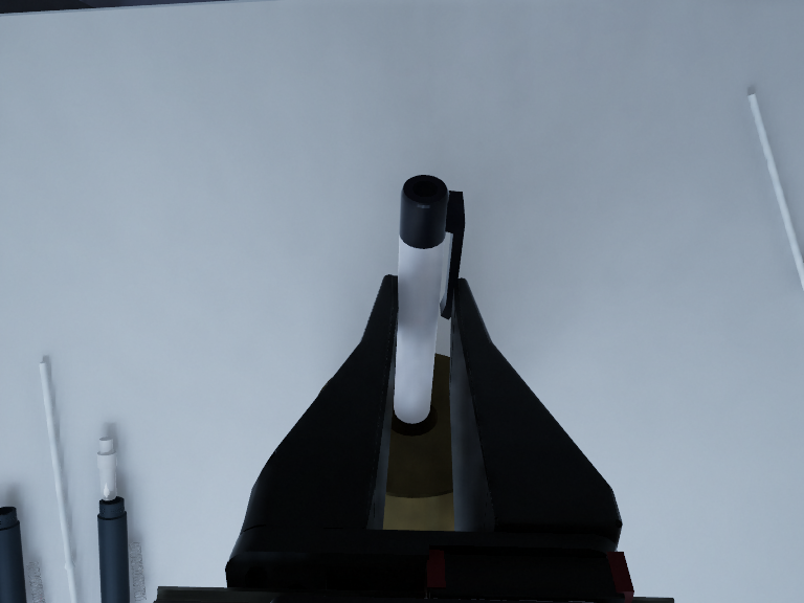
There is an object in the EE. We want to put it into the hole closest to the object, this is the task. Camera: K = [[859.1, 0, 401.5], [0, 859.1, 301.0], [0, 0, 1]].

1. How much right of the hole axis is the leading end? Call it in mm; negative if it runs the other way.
+0.1
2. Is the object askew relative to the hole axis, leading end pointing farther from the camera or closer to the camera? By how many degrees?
Farther, 9 degrees
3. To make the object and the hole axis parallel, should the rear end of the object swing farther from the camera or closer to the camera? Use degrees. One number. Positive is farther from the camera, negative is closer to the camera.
+9
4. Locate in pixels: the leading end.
(411, 408)
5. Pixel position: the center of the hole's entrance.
(411, 416)
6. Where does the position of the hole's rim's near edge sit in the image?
(410, 436)
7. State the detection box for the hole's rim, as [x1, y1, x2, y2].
[384, 397, 437, 436]
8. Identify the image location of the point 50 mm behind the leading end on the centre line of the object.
(419, 284)
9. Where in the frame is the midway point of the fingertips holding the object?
(424, 323)
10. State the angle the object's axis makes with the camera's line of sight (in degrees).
35 degrees
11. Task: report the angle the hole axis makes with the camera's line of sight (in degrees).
43 degrees
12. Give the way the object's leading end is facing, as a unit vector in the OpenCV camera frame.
[-0.03, 0.67, 0.74]
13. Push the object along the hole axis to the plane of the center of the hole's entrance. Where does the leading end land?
(411, 416)
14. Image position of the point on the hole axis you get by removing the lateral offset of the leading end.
(411, 408)
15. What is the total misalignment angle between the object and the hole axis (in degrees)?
9 degrees
